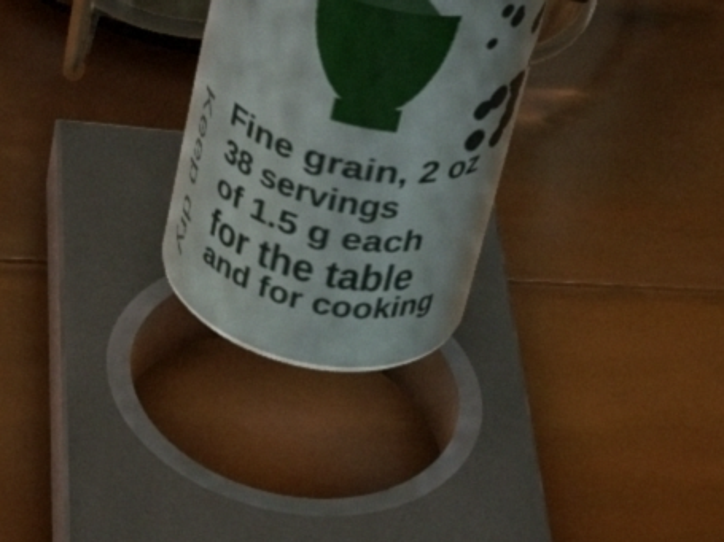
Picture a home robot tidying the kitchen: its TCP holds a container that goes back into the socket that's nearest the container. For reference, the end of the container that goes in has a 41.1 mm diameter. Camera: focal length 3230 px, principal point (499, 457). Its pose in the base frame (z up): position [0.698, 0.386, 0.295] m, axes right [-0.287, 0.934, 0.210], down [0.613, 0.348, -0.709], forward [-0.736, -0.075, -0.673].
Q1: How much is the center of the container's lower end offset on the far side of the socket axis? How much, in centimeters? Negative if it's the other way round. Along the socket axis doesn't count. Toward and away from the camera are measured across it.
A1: 0.50

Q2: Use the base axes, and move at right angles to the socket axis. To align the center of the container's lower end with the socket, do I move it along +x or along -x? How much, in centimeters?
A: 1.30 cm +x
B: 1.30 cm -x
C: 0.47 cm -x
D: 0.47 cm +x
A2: D

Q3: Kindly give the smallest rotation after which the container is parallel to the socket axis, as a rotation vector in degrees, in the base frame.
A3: [-1, 5, 0]

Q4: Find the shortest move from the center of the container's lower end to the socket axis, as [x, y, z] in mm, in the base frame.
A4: [4.7, 1.8, 0.0]

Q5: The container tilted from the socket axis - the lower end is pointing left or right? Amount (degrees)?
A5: 0 deg

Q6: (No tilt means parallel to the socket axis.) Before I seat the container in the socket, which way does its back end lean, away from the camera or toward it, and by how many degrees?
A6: Away from the camera, by 6 degrees.

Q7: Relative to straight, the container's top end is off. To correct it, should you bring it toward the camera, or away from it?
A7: toward

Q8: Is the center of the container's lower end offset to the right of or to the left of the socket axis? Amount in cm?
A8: 0.09 cm left

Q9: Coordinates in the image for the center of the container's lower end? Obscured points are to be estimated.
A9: (312, 281)

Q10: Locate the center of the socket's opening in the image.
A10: (296, 380)

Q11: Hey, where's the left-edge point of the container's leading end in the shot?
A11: (163, 245)

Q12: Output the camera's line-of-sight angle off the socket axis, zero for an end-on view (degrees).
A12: 48

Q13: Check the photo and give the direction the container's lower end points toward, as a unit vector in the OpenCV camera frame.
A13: [-0.23, 0.77, 0.60]

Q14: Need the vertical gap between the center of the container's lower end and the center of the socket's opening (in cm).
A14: 1.35

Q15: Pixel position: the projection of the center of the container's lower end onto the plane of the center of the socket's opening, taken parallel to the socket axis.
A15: (295, 355)

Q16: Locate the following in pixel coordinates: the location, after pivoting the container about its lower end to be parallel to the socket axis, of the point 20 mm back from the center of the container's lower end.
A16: (339, 166)
